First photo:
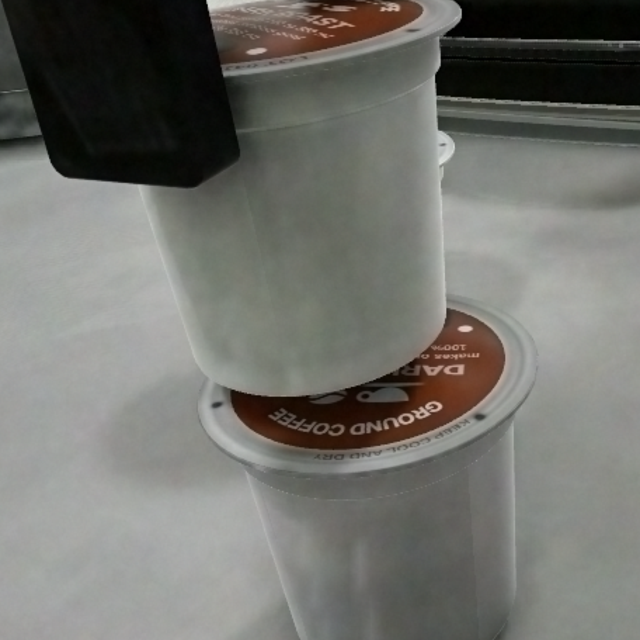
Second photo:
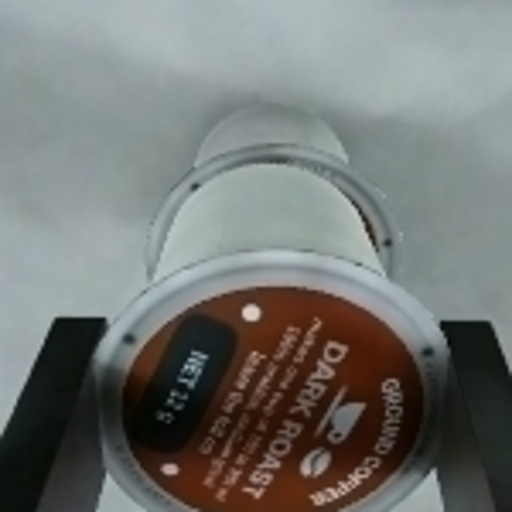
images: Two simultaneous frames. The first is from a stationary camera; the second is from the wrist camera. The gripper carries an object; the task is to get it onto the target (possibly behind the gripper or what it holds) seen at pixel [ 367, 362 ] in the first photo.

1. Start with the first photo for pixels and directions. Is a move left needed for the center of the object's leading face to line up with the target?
no
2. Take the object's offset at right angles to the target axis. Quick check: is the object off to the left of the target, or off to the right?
It's off to the left.
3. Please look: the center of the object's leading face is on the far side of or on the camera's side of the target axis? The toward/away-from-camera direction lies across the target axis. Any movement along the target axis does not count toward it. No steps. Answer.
far side
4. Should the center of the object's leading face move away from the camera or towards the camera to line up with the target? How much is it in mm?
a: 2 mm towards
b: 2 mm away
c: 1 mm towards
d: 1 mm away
a
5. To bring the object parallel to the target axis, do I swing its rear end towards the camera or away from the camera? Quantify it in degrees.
towards, 1°
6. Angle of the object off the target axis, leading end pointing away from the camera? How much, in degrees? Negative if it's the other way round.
-1
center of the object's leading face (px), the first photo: (322, 331)
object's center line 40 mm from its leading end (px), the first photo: (273, 64)
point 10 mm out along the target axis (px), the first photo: (358, 302)
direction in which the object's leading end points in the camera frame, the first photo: [0.10, 0.91, 0.40]
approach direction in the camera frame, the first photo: [0.10, 0.91, 0.41]
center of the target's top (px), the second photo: (275, 266)
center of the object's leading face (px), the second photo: (267, 253)
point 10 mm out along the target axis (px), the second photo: (276, 294)
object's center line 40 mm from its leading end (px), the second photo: (273, 391)
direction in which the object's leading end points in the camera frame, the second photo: [-0.05, -0.43, 0.90]
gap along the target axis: 5 mm
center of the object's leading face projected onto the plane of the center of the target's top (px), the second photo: (267, 239)
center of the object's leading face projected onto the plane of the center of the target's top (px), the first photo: (328, 362)
